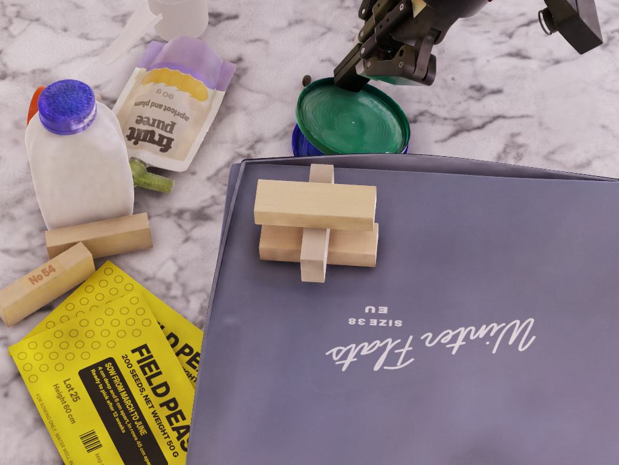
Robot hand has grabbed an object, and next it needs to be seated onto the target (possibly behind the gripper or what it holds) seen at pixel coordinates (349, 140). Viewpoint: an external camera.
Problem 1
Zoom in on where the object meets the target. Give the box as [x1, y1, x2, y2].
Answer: [240, 60, 430, 250]
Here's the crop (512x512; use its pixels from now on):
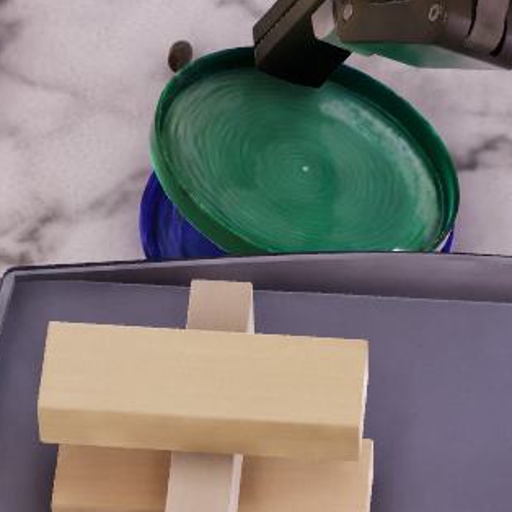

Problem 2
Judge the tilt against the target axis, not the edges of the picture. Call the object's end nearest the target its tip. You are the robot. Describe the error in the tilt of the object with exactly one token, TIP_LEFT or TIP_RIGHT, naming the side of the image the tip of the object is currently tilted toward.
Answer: TIP_LEFT

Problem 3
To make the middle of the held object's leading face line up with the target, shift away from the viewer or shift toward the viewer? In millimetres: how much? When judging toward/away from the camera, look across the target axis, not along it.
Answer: 0 mm

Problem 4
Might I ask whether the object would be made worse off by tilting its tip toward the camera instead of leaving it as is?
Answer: Yes

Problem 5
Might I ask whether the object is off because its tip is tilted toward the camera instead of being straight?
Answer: Yes
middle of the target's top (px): (296, 217)
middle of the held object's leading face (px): (300, 175)
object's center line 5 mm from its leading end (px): (305, 163)
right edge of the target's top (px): (455, 214)
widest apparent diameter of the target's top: 314 px
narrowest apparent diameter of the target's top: 247 px
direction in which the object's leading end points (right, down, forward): [-0.28, 0.65, 0.71]
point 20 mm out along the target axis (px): (295, 173)
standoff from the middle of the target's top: 19 mm
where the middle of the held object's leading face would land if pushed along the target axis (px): (301, 217)
